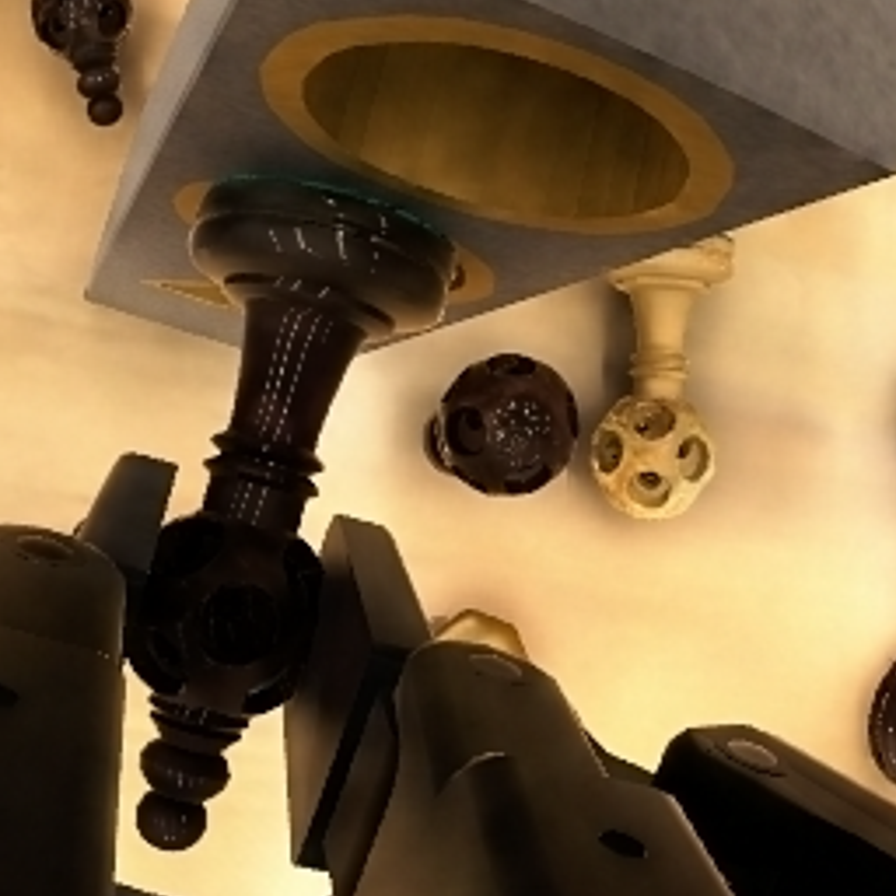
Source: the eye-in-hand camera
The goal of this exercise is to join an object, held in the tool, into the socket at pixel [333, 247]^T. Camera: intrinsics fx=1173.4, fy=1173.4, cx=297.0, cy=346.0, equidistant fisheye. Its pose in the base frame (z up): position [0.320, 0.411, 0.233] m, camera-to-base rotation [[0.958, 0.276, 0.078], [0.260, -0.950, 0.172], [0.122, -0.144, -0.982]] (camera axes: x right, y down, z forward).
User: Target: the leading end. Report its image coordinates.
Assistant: x=333, y=222

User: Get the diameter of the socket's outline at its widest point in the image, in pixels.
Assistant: 271

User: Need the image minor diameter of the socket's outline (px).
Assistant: 72

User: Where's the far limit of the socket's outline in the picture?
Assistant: x=324, y=278

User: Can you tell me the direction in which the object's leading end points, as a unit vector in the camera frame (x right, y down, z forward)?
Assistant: [0.27, -0.95, 0.16]

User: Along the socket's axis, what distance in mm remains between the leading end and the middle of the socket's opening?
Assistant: 2.0 mm

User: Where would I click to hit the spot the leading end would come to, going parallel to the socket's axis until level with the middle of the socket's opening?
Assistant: x=338, y=205

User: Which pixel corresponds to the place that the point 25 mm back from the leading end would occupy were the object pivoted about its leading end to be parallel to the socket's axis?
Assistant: x=271, y=451

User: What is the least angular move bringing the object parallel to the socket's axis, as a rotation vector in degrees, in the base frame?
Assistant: [-1, 0, 0]

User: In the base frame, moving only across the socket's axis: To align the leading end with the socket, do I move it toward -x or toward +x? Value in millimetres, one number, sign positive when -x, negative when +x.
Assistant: -2.1

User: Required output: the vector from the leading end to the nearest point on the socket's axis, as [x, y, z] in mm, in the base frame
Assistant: [2.1, 0.0, -17.1]

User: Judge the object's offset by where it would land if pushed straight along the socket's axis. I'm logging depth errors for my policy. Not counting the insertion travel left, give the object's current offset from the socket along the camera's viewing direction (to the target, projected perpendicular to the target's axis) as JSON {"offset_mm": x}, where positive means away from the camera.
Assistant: {"offset_mm": -17.2}

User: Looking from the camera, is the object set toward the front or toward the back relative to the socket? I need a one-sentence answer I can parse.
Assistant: It is set toward the front.

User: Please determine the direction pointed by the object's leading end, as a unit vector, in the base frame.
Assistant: [0.01, 1.00, 0.01]

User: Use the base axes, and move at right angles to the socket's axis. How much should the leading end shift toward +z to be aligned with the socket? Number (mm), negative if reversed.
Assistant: -17.1
